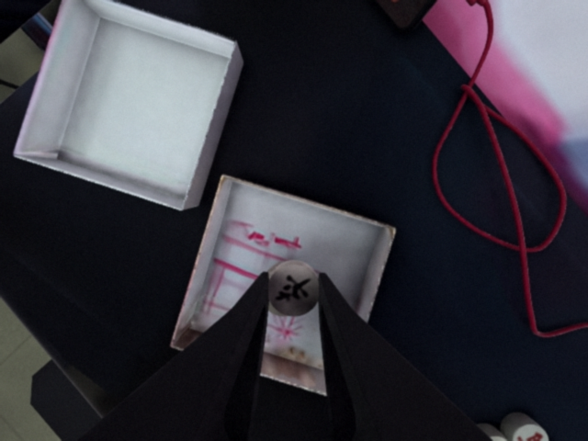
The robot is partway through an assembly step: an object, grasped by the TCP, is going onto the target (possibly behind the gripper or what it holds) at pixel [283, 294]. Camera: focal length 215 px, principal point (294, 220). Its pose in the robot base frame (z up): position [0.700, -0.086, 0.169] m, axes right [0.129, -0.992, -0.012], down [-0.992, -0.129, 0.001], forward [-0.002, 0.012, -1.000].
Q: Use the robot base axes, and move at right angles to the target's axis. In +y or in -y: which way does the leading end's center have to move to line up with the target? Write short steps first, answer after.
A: Move right ≈ -5.1 mm, along [0.02, -1.00, 0.00]
Move away from the camera ≈ 8.2 mm, along [-1.00, -0.02, 0.00]
y: -5.1 × -1.0 + 8.2 × -0.02 = 4.9 mm
=> +y
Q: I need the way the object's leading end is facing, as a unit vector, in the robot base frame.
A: [0.02, 0.00, -1.00]
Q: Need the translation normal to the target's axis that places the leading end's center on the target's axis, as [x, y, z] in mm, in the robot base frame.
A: [-8.2, 5.0, 0.0]
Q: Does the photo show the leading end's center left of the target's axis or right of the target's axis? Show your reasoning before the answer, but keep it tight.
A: Leading end at (294, 284), target at (283, 294)
Gap along the axis ≈ 6.1 mm
Pushed straight on, it lands at (294, 280)
Its miss has a component of 9.0 px right
Scale that way ≈ 1.77 px/mm
Offset = 9.0 / 1.77 = 5.1 mm
=> right
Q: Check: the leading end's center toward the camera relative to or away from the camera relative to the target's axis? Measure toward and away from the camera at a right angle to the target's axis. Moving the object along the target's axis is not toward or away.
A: toward
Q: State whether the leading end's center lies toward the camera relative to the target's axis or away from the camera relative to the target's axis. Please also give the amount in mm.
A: toward, 8.2 mm
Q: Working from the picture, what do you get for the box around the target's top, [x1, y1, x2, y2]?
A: [260, 270, 306, 316]
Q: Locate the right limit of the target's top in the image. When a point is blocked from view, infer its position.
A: (306, 296)
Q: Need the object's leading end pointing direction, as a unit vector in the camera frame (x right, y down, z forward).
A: [0.01, -0.02, 1.00]
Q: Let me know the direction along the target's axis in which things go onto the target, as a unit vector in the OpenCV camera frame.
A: [0.01, 0.00, 1.00]
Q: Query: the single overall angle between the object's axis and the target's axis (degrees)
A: 1°
